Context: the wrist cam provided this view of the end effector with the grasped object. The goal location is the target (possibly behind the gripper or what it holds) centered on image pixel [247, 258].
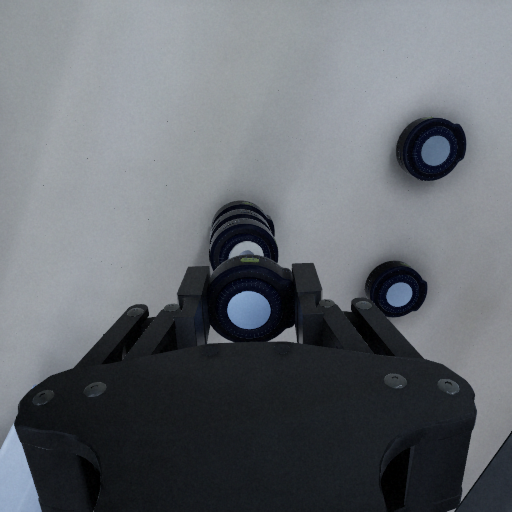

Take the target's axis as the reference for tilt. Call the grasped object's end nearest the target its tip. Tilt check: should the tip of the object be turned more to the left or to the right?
left
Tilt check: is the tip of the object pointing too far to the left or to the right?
right
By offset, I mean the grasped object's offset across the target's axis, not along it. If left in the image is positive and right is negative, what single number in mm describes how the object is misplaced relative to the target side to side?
+0.8 mm
